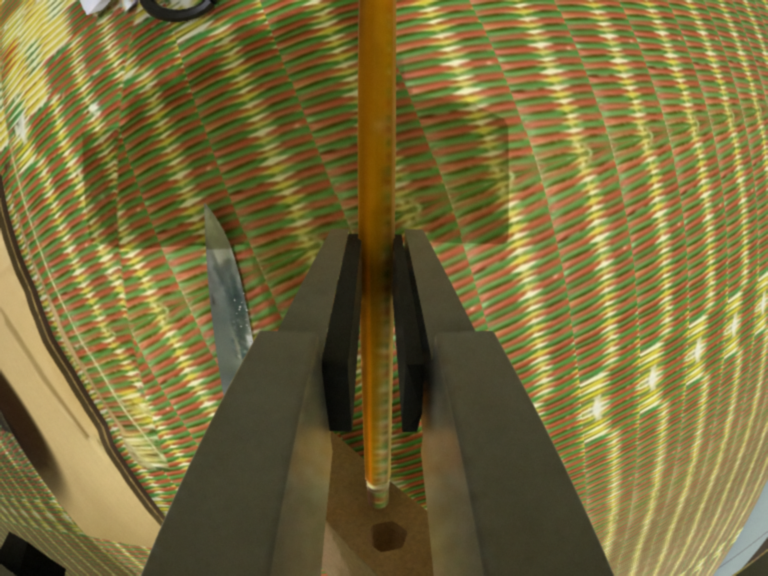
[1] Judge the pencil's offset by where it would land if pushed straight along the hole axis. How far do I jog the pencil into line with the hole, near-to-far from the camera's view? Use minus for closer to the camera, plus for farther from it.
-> -10.1 mm
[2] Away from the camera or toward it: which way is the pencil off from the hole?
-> away
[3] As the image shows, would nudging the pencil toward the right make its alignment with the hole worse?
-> No
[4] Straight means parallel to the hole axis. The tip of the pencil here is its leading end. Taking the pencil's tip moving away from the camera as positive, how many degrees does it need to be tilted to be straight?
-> -4°
